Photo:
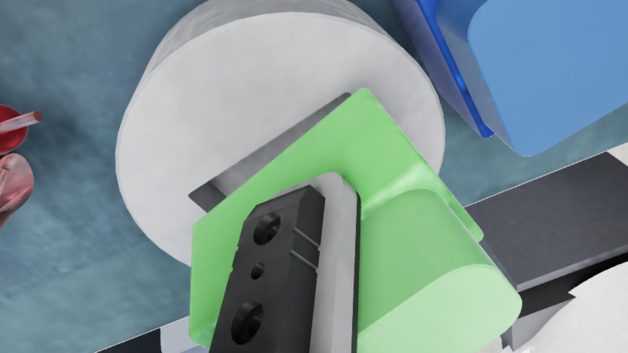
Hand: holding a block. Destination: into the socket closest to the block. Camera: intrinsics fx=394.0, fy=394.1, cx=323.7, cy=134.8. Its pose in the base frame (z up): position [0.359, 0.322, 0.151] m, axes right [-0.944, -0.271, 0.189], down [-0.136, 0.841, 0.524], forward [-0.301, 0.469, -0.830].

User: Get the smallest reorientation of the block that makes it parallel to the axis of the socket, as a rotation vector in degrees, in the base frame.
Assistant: [-2, 3, 0]
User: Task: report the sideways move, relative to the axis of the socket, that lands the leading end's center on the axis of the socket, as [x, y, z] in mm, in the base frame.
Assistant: [0.0, 10.1, 0.0]
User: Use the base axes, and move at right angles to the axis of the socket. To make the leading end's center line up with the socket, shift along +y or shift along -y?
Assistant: +y
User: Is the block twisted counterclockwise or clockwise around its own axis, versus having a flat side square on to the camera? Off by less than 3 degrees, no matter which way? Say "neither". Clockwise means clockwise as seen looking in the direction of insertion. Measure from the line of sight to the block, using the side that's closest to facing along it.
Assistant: counterclockwise
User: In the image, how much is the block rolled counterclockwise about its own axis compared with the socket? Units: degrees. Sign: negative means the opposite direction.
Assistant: +5.4
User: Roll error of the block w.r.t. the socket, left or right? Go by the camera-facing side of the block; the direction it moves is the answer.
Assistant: left
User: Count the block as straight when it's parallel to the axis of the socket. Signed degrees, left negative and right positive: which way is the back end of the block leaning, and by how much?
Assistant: +3.7°
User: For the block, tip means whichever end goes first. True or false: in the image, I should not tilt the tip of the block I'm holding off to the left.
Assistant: True
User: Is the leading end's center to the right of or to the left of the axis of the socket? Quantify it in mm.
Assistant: 4.1 mm right
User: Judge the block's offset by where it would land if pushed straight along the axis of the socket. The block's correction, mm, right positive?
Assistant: -4.1 mm
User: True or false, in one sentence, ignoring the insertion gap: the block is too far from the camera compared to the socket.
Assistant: False, it is not too far from the camera.
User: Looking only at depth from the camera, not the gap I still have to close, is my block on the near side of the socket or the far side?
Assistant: It's on the near side.
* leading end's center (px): [308, 187]
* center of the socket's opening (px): [293, 176]
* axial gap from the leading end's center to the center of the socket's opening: 18.6 mm
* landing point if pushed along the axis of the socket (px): [300, 153]
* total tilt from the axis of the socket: 3.7 degrees
